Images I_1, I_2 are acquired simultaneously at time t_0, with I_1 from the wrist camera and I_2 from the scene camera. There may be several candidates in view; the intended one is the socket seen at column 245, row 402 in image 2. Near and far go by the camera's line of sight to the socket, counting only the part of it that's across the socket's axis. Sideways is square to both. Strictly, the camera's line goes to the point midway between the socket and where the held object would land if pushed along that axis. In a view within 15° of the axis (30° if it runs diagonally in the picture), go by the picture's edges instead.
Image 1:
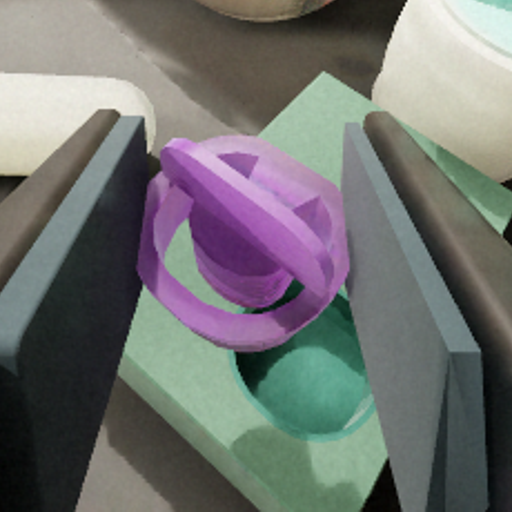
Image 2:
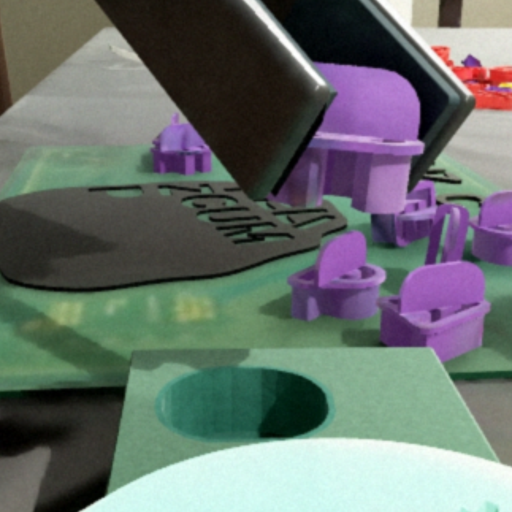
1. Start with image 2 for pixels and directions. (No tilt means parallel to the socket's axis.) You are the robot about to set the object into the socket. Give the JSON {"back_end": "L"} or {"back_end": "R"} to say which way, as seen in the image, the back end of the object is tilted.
{"back_end": "R"}
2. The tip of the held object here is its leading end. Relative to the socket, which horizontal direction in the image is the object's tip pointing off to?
Left
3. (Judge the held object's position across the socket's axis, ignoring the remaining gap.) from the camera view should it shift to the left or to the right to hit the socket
to the left
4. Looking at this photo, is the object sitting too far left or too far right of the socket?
It's sitting too far right.
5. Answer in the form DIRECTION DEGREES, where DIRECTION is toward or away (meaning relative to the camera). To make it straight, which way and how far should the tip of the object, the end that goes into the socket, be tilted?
away 5
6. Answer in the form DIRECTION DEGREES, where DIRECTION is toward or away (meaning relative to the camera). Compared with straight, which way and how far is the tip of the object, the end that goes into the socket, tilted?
toward 5
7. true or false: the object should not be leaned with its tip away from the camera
false
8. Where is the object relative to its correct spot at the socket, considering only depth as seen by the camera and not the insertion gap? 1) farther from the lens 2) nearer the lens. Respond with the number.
1
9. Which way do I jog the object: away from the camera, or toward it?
toward
